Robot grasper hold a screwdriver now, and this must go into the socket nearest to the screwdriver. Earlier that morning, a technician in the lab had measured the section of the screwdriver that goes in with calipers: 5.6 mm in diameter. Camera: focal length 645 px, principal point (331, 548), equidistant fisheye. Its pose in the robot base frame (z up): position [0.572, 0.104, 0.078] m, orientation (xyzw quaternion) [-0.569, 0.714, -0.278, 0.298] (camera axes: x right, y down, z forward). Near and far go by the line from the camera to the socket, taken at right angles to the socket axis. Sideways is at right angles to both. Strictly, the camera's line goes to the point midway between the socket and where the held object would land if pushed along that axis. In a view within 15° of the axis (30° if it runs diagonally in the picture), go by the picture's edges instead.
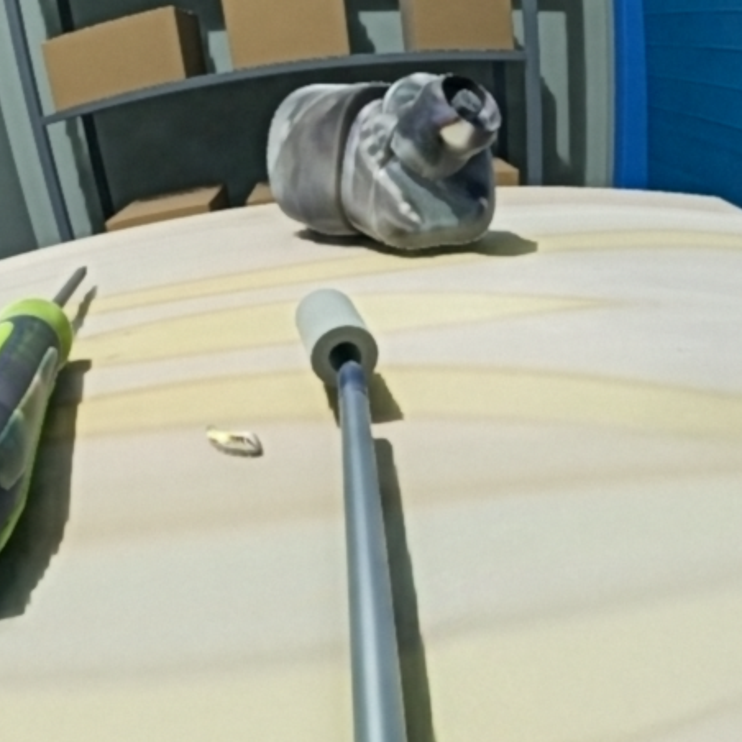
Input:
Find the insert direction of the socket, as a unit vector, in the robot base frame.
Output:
[1.00, 0.00, 0.00]
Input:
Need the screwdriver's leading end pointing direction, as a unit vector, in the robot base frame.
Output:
[0.99, -0.16, 0.00]
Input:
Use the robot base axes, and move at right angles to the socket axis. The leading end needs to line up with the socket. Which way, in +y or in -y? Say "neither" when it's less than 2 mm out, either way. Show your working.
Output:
Move right ≈ 0.0 mm, along [0.00, -0.95, 0.30]
Move away from the camera ≈ 0.0 mm, along [0.00, -0.30, -0.95]
y: 0.0 × -0.95 + 0.0 × -0.3 = 0.0 mm
So: neither
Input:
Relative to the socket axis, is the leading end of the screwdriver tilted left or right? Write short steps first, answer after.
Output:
Leading end at (350, 368)
50 mm back along its center line: (363, 520)
If it were straight, that would be at (418, 512)
The difference has a component of 53.0 px left
At about 6.84 px/mm, that's 53.0 / 6.84 = 7.7 mm
Its tail end leans asin(7.7 / 50) = 9° that way, so its leading end points right
So: right
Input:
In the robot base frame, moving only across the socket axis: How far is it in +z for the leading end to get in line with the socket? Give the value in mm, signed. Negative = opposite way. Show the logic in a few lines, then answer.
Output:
Move right ≈ 0.0 mm, along [0.00, -0.95, 0.30]
Move away from the camera ≈ 0.0 mm, along [0.00, -0.30, -0.95]
z: 0.0 × 0.3 + 0.0 × -0.95 = 0.0 mm
So: 0.0
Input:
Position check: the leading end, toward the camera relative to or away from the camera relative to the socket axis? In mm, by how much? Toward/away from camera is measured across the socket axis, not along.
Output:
0.0 mm
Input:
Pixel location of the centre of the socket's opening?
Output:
(345, 357)
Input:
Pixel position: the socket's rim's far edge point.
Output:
(351, 370)
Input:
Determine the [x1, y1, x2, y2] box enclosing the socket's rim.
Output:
[328, 341, 361, 372]
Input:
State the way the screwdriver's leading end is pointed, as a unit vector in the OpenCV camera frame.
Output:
[-0.01, -0.67, 0.74]
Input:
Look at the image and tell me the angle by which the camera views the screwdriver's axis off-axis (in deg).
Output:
26 deg
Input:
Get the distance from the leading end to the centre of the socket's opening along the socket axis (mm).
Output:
5.8 mm
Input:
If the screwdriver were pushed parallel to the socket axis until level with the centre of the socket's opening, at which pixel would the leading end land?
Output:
(345, 357)
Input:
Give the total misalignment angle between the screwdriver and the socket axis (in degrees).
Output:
9 deg
